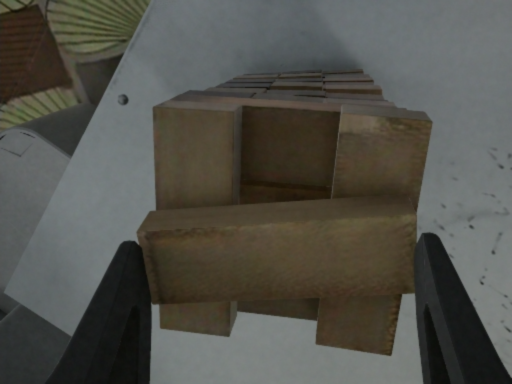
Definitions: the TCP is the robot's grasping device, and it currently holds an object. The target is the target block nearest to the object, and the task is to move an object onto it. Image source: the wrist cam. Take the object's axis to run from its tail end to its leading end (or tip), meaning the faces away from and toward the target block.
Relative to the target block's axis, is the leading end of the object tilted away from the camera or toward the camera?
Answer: toward

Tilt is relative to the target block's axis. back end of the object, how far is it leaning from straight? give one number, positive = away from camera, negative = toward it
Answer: +2°

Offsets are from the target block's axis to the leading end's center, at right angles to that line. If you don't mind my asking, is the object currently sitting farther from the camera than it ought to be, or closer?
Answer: closer

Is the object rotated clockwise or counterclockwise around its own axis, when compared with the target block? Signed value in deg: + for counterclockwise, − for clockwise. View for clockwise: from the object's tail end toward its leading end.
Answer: +8

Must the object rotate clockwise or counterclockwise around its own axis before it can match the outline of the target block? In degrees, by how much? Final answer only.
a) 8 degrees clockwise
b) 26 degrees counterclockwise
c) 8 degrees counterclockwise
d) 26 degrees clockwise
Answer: a

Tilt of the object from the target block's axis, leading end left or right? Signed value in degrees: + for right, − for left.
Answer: -4

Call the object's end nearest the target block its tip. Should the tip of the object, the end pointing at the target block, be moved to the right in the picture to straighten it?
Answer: Yes

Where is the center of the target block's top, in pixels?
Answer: (283, 222)

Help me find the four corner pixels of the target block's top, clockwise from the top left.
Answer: (239, 183), (331, 190), (325, 260), (238, 251)

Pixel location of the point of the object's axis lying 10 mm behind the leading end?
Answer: (276, 257)

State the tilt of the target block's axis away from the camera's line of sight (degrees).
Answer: 23 degrees

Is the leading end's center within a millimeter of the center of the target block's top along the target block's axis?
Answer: no

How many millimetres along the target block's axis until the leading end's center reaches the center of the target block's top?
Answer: 16 mm

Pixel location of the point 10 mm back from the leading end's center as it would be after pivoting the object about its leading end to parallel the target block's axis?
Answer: (273, 255)

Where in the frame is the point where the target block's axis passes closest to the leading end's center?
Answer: (277, 244)

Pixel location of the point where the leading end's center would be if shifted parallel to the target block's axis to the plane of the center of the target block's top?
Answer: (283, 217)
